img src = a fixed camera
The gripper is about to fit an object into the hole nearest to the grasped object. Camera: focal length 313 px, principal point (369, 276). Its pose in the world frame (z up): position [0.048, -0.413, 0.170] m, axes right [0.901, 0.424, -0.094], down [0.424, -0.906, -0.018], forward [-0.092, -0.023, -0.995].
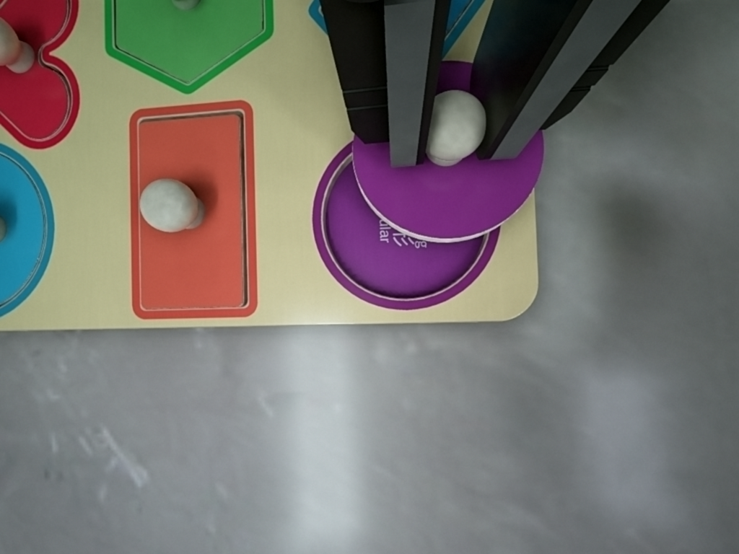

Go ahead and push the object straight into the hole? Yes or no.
No. Swing the object's rear end 5° towards the camera, pivoting on its bottom. Move the object 5.7 mm left and 14.6 mm towards the camera. Then push it straight in.
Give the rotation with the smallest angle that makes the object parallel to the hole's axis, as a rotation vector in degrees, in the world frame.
[5, 2, 0]
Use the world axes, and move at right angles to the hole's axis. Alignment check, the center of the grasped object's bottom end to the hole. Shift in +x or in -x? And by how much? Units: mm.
-x, 2.8 mm
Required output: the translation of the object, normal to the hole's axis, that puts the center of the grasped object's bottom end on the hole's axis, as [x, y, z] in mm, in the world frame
[-2.8, -15.4, 0.0]
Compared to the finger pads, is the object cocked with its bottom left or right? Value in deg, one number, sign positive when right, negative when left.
1
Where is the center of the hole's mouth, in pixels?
(404, 215)
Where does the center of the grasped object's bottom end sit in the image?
(443, 153)
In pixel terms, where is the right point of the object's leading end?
(536, 172)
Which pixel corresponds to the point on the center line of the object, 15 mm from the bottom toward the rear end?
(455, 113)
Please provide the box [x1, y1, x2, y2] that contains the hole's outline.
[324, 135, 489, 299]
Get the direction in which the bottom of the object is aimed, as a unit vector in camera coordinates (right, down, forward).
[0.08, 0.11, 0.99]
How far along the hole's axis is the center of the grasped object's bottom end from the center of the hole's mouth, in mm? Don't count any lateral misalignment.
Hard to tell from nearly end-on: about 2 to 13 mm. A look from the side would settle it.
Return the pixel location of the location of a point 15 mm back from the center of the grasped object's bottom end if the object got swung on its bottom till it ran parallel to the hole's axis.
(455, 121)
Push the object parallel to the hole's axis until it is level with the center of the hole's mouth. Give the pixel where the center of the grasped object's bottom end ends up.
(439, 166)
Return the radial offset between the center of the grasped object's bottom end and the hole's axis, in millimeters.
15.7 mm
